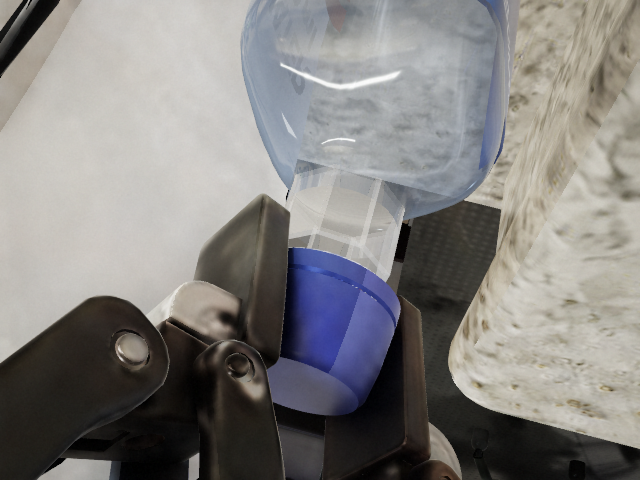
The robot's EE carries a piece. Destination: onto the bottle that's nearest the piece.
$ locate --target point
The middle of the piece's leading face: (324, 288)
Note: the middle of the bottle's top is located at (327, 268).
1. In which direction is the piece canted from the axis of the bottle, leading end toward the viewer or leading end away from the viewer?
Toward
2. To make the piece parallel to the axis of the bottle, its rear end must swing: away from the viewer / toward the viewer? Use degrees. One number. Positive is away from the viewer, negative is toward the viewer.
-3
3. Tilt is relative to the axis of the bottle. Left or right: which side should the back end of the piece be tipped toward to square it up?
Right
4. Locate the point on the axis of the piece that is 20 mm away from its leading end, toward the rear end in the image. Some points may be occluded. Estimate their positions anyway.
(295, 379)
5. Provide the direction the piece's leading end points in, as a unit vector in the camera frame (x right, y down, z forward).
[0.28, -0.81, 0.52]
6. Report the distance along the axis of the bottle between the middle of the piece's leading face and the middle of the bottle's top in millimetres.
4.8 mm
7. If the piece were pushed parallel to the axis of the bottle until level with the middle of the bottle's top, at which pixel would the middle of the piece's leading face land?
(330, 269)
